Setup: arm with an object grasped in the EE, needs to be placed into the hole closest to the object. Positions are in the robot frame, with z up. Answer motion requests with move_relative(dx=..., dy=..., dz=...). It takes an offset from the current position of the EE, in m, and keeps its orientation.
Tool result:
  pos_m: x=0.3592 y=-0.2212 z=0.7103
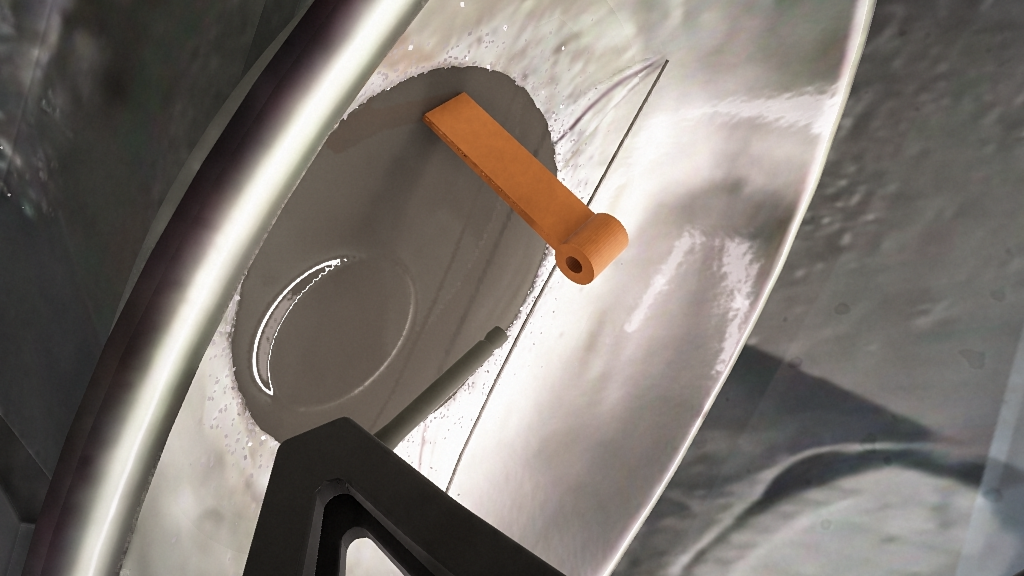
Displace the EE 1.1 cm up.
move_relative(dx=0.0000, dy=0.0000, dz=0.0110)
